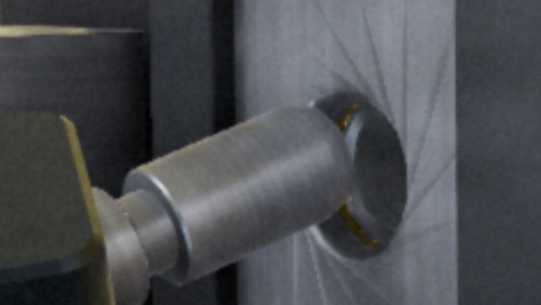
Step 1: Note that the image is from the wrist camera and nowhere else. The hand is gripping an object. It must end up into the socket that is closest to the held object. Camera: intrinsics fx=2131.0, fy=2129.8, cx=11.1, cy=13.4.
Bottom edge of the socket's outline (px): [356, 258]
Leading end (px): [325, 152]
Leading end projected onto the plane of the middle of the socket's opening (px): [343, 151]
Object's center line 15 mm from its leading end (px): [200, 208]
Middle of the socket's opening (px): [348, 175]
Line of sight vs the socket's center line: 50.3°
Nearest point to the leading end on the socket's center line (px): [330, 176]
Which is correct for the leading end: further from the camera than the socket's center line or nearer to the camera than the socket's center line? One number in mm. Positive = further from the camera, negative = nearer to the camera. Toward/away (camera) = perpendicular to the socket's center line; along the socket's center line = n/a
0.5
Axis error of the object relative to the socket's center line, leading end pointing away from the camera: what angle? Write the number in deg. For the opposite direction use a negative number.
-8.6
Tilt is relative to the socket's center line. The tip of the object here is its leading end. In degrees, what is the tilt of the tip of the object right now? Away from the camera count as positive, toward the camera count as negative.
-8.6°
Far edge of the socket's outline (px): [296, 179]
